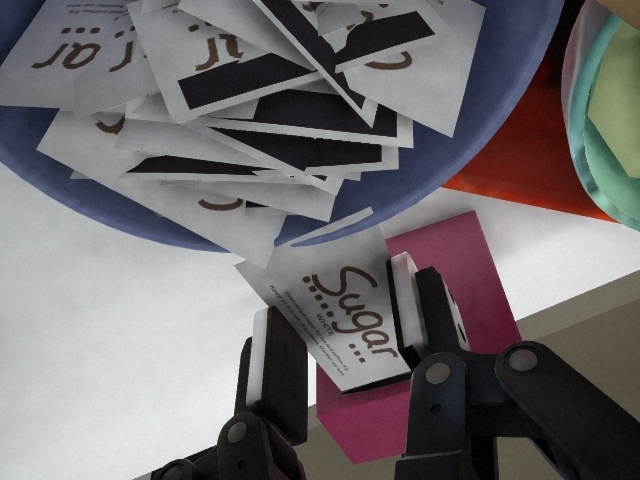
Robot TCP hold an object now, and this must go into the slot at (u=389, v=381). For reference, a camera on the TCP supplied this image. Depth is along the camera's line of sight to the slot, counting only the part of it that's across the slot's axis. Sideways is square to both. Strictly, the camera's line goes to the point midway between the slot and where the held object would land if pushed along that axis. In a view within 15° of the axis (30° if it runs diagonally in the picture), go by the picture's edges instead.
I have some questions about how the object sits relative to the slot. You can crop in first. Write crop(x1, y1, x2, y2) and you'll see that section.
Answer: crop(250, 170, 560, 480)
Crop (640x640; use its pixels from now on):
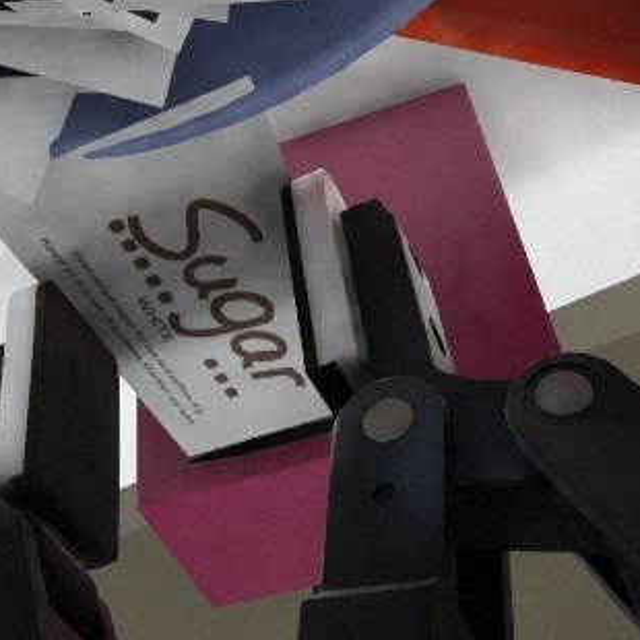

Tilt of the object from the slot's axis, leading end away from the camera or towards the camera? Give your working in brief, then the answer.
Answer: Leading end at [282, 428]
50 mm back along its center line: [148, 212]
If it were straight, that would be at [161, 223]
The difference has a component of 16.8 px away from the camera
At about 4.6 px/mm, that's 16.8 / 4.6 = 3.7 mm
Its rear end leans asin(3.7 / 50) = 4° that way, so its leading end points towards the camera
Answer: towards

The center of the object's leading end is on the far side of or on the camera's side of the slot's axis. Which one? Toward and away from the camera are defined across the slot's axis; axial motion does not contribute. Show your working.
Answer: Leading end at [282, 428], slot at [287, 436]
Gap along the axis ≈ 10.8 mm
Pushed straight in, it lands at [304, 464]
Its miss has a component of 33.2 px towards the camera
Scale that way ≈ 4.86 px/mm
Offset = 33.2 / 4.86 = 6.8 mm
Answer: camera's side
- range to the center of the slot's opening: 20.8 cm
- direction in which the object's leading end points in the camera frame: [0.44, 0.73, 0.53]
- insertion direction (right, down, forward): [0.40, 0.70, 0.59]
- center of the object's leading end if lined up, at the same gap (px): [266, 400]
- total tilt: 4°
